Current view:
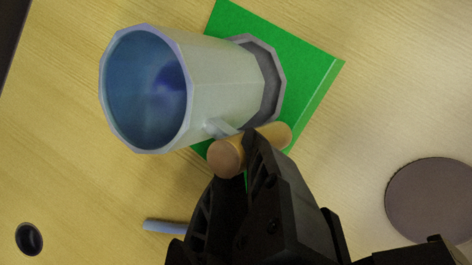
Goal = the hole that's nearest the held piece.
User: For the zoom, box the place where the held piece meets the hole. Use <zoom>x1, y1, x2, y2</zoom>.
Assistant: <zoom>20, 0, 280, 260</zoom>
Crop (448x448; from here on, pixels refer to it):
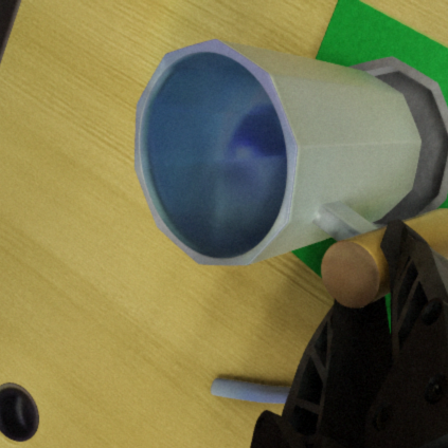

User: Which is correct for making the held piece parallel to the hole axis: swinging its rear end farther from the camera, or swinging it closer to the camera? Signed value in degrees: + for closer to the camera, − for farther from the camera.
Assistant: -4

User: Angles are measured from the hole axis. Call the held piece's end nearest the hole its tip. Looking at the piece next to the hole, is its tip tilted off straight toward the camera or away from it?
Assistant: Its tip is tilted off away from the camera.

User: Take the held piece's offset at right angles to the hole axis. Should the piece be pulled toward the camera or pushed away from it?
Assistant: pulled

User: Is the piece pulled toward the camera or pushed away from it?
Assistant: pushed

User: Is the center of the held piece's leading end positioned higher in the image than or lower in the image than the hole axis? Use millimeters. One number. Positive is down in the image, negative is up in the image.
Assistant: -0.7

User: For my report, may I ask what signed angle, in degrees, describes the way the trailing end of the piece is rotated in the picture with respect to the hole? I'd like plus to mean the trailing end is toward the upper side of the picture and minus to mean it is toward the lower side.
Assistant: -2°

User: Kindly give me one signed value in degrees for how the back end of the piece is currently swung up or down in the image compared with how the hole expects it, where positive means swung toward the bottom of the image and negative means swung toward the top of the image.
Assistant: +2°

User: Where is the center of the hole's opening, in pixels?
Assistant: [375, 150]

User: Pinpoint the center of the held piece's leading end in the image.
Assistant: [353, 149]

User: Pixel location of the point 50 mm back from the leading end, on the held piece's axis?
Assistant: [296, 152]

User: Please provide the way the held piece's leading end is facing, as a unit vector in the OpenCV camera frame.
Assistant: [0.49, -0.17, 0.86]

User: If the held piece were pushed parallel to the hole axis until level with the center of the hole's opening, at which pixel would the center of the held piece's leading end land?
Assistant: [358, 149]

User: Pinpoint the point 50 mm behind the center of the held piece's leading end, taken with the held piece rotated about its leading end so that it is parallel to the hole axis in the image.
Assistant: [290, 149]
